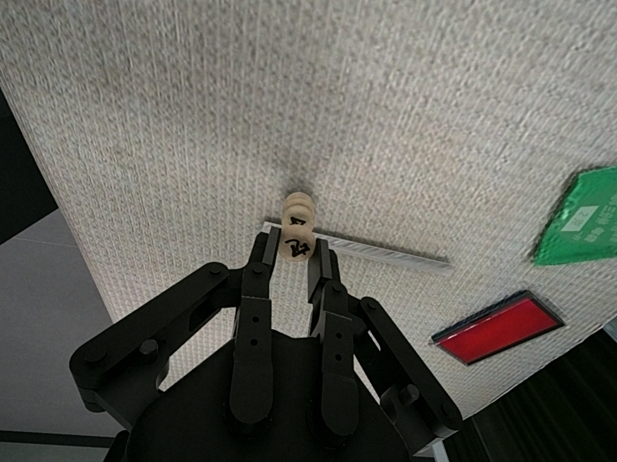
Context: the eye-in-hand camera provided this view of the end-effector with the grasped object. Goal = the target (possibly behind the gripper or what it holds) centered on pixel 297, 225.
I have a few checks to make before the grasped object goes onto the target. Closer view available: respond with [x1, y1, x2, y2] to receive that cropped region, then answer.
[250, 180, 350, 280]
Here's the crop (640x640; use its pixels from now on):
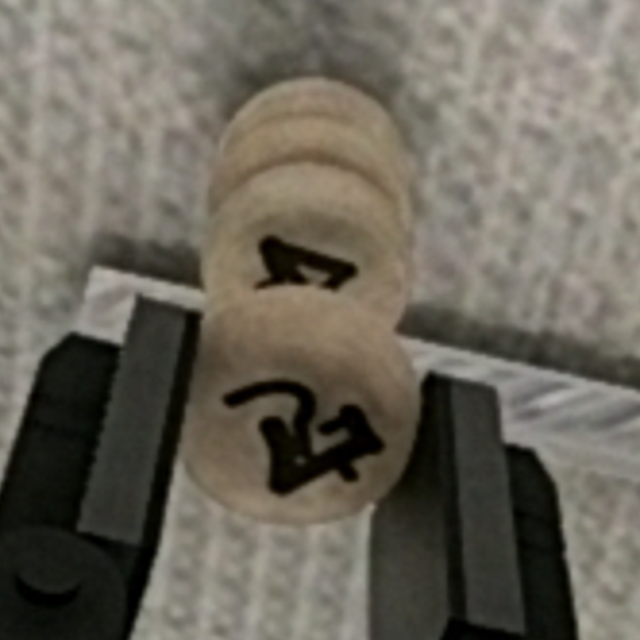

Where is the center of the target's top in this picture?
(305, 294)

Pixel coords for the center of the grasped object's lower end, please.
(297, 375)

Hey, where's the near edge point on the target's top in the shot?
(312, 208)

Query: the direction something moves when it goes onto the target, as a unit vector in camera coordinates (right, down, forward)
[0.01, -0.58, 0.81]

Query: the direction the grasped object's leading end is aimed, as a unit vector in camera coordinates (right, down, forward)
[0.01, -0.57, 0.82]

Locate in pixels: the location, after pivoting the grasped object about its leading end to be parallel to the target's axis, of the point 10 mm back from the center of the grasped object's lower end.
(293, 436)

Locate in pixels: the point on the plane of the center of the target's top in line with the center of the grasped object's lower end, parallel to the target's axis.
(307, 254)

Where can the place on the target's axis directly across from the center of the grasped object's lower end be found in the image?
(295, 417)

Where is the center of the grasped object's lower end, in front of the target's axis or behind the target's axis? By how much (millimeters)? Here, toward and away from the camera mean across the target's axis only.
In front, 6 mm

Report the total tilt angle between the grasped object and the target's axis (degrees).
1°
